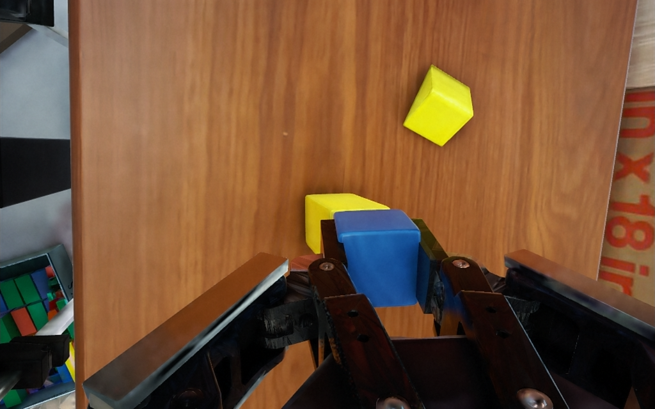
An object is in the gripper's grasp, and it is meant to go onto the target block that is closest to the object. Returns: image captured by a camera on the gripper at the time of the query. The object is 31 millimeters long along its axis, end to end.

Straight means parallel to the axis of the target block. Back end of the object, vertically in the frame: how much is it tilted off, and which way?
6°, down
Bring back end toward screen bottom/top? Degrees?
Toward screen top, 6°
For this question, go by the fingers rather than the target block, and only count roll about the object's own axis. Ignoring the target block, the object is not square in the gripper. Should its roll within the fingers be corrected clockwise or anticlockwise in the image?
Clockwise
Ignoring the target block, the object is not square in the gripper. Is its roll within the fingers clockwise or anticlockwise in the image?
Anticlockwise
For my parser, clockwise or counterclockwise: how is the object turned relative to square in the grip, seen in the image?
counterclockwise
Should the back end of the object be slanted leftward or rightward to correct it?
It should be slanted rightward.
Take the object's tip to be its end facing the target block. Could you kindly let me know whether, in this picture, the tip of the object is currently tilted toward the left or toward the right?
The tip is tilted toward the right.
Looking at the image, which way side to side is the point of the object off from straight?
Right
